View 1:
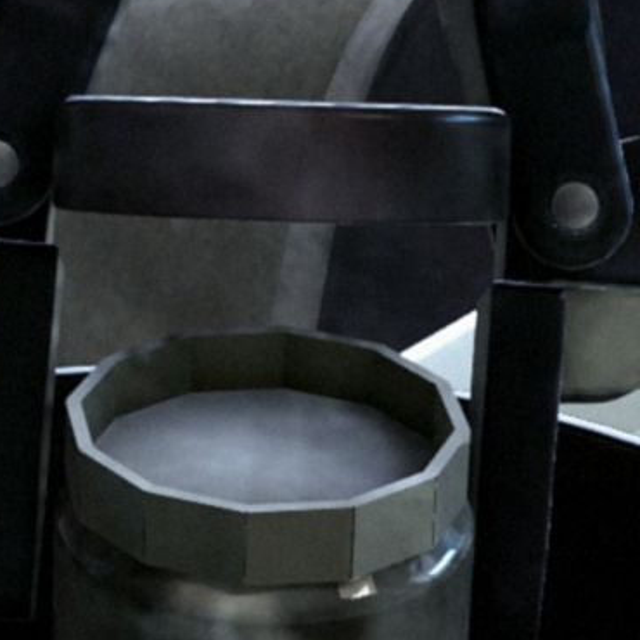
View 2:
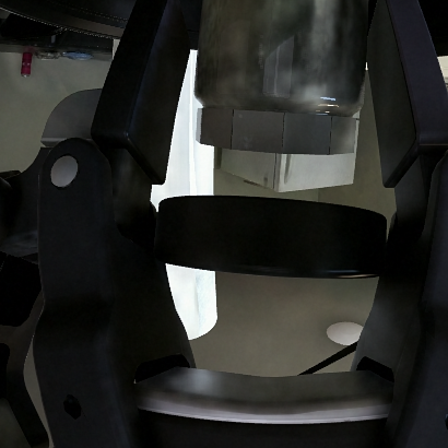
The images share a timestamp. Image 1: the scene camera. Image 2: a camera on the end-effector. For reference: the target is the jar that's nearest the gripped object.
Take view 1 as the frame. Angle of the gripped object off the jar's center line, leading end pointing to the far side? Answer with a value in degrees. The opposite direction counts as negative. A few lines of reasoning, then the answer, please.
If it were straight, the gripped object would be seen about 65° from end-on
It's seen about 88° from end-on
Its tail end leans 88 - 65 = 23° to the far side, so its leading end points to the near side
Answer: -23
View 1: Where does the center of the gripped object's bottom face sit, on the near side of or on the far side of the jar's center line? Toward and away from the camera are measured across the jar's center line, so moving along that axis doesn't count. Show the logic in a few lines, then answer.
View 1: leading end at [279, 215], jar at [266, 415]
View 2: leading end at [272, 216], jar at [275, 144]
Let g be the gap along the axis, d the offset away from view 1's camera, and s the offset to the right in view 1
s ≈ 0.6 mm
In view 1 it looks 19.6 mm out along the axis: 0.89 g + 0.46 d = 19.6
In view 2 it looks 14.3 mm out along the axis: 1.0 g + 0.08 d = 14.3
Solving: g = 12.9 mm, d = 17.7 mm
Answer: far side
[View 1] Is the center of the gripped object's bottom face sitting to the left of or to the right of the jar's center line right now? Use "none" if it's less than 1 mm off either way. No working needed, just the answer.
none
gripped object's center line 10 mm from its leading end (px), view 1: [282, 113]
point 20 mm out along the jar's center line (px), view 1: [273, 226]
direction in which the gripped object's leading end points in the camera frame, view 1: [-0.03, 1.00, 0.05]
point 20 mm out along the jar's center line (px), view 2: [270, 224]
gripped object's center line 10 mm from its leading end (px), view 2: [269, 266]
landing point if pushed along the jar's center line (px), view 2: [276, 152]
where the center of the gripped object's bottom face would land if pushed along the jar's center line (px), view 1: [275, 332]
